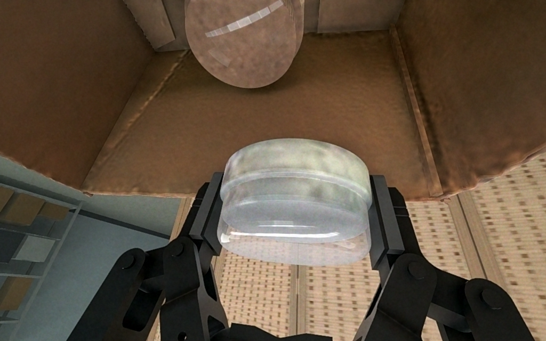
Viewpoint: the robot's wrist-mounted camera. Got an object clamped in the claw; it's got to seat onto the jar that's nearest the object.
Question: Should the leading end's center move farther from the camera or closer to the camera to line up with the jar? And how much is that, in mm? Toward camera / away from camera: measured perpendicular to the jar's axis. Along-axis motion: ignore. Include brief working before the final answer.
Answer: Leading end at (294, 180), jar at (241, 44)
Gap along the axis ≈ 69.0 mm
Pushed straight on, it lands at (297, 87)
Its miss has a component of 34.6 px farther from the camera
Scale that way ≈ 1.44 px/mm
Offset = 34.6 / 1.44 = 24.0 mm
Final answer: 24.0 mm closer
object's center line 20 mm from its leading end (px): (292, 218)
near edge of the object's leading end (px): (312, 139)
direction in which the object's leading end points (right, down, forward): [0.09, -0.87, 0.49]
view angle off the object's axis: 63°
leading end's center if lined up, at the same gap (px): (217, 144)
